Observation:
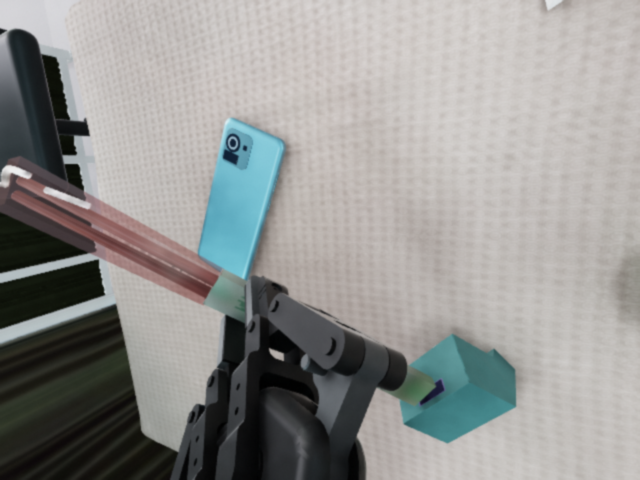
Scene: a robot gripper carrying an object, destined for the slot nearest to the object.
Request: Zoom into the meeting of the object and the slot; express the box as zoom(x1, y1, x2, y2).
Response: zoom(380, 340, 480, 440)
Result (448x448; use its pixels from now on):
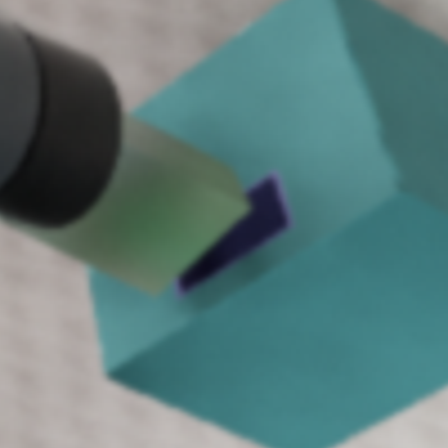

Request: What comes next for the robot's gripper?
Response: Turn the object 11.0 deg clockwise, as seen from its tail end. Shift the object 1.8 mm up in the image and 1.6 mm closer to the camera. Then push it straight in.

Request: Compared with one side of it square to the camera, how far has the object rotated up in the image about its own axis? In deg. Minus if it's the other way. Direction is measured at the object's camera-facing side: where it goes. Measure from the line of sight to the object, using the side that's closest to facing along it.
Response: -33.6
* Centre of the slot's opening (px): [227, 234]
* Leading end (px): [194, 232]
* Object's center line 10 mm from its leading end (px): [145, 208]
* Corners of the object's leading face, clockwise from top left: [140, 255], [232, 166], [251, 208], [156, 298]
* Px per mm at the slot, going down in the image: 6.9
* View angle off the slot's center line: 47.2 deg
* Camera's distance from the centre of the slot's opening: 26.6 cm
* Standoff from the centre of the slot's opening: 4.5 mm
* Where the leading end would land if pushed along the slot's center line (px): [215, 243]
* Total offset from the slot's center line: 2.5 mm
